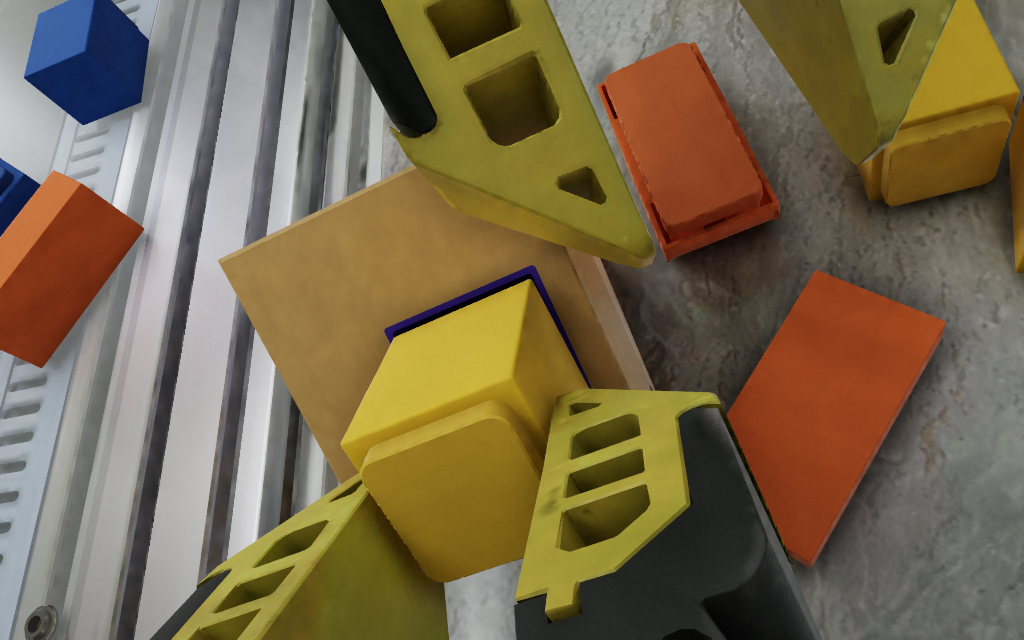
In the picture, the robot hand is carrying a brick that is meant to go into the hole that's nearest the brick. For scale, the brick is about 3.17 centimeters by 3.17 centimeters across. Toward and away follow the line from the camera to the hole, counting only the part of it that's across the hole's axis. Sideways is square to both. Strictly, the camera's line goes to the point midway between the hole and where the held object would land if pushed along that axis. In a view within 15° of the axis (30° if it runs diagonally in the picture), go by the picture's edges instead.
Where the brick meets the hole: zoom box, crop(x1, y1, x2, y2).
crop(270, 160, 720, 610)
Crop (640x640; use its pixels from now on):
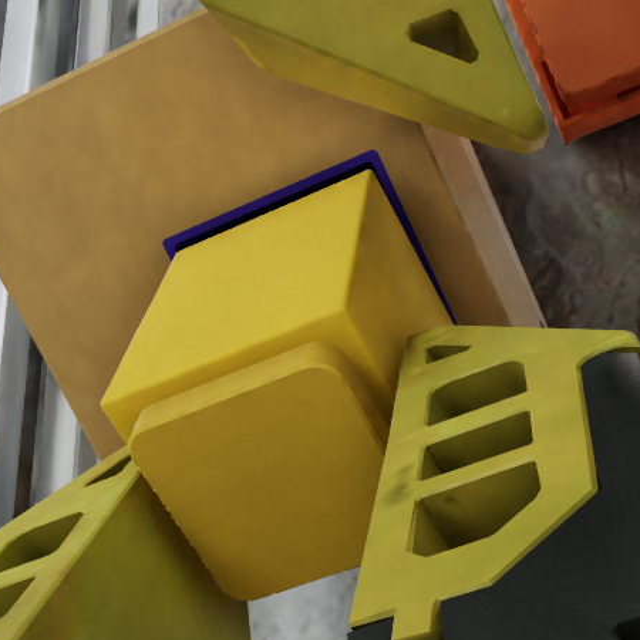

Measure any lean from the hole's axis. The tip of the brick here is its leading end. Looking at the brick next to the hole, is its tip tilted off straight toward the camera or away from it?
Its tip is tilted off toward the camera.

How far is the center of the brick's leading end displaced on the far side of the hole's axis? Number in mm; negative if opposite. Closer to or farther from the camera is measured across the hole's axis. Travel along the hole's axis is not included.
-2

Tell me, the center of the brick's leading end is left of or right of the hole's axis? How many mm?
right, 1 mm

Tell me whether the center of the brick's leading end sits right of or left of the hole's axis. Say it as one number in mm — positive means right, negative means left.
1

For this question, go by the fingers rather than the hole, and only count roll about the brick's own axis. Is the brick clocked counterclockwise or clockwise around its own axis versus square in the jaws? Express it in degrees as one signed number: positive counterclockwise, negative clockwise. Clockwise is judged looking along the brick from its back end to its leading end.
1

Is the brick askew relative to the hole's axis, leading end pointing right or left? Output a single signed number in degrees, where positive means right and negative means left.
-6

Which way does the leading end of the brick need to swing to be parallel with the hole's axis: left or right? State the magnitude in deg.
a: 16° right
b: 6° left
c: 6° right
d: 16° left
c

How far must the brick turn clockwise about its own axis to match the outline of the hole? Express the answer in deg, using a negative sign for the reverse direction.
0
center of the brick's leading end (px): [322, 301]
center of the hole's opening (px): [317, 302]
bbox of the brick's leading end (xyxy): [174, 167, 467, 421]
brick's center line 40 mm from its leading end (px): [282, 473]
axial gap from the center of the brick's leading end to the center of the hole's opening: 3 mm
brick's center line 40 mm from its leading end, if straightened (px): [262, 423]
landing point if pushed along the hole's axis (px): [325, 295]
